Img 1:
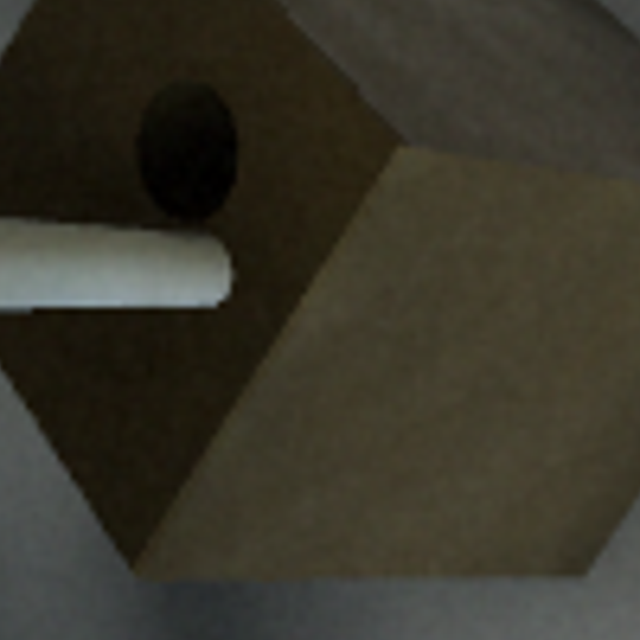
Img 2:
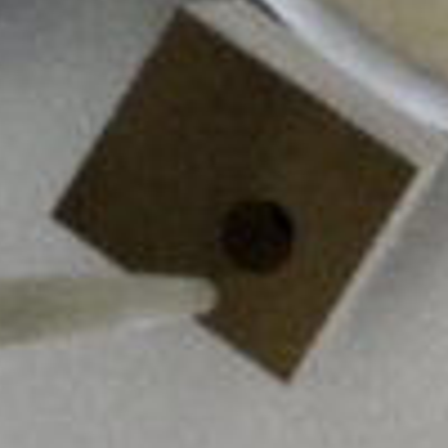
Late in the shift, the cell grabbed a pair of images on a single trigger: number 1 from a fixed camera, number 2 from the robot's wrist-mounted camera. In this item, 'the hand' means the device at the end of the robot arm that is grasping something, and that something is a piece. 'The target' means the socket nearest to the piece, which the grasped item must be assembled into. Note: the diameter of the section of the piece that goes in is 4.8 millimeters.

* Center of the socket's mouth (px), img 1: [186, 149]
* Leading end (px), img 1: [214, 269]
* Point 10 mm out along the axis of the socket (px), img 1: [63, 132]
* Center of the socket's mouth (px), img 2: [257, 236]
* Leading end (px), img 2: [201, 295]
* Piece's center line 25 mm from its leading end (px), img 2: [140, 300]
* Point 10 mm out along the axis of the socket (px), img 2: [243, 246]
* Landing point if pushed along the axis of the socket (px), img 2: [206, 291]
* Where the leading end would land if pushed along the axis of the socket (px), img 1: [254, 274]

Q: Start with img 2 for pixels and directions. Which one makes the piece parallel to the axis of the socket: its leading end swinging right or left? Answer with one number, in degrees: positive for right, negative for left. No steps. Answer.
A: -3

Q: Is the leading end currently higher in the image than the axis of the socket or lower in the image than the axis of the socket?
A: Lower

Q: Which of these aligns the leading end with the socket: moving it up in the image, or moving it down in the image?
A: Up

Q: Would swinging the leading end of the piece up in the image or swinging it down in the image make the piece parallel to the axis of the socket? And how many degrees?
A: 5° up
